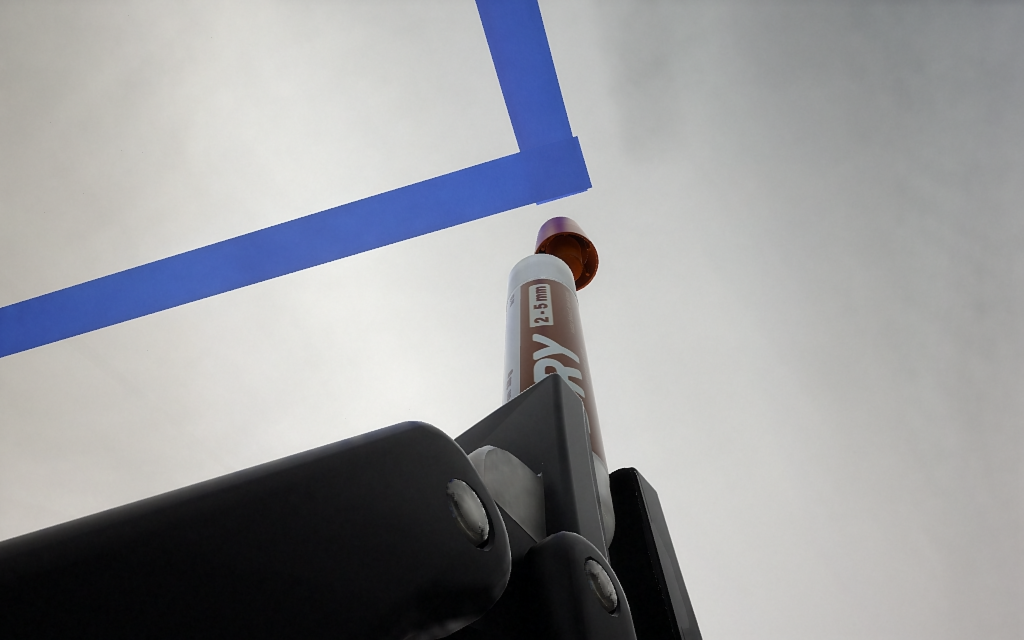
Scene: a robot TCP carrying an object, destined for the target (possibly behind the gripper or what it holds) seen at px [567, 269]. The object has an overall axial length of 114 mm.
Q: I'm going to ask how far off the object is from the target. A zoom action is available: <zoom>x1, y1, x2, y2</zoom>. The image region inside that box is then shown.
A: <zoom>470, 210, 610, 350</zoom>
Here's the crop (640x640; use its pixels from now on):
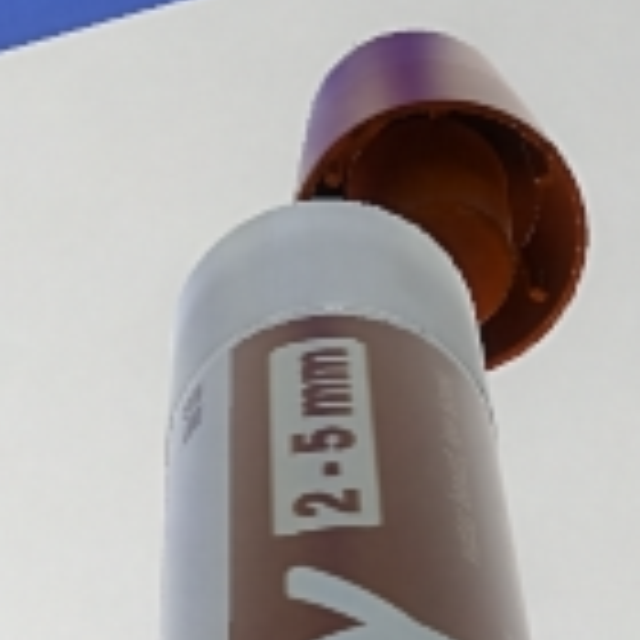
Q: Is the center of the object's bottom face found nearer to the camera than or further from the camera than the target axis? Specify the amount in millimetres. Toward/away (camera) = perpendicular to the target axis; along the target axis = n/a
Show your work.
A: Leading end at [324, 340], target at [445, 273]
Gap along the axis ≈ 13.2 mm
Pushed straight on, it lands at [313, 260]
Its miss has a component of 37.1 px nearer to the camera
Scale that way ≈ 15.09 px/mm
Offset = 37.1 / 15.09 = 2.5 mm
Answer: nearer, 2.5 mm
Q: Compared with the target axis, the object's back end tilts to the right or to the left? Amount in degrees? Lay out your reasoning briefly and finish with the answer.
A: Leading end at [324, 340]
30 mm back along its center line: [339, 577]
If it were straight, that would be at [353, 570]
The difference has a component of 15.0 px to the left
At about 20.32 px/mm, that's 15.0 / 20.32 = 0.7 mm
Its back end leans asin(0.7 / 30) = 1° that way, so its leading end points to the right
Answer: left, 1 degree
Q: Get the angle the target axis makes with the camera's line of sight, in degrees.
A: 22 degrees
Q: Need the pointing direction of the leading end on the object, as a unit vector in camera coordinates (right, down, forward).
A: [0.01, -0.44, 0.90]
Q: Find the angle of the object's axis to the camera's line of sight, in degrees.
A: 23 degrees
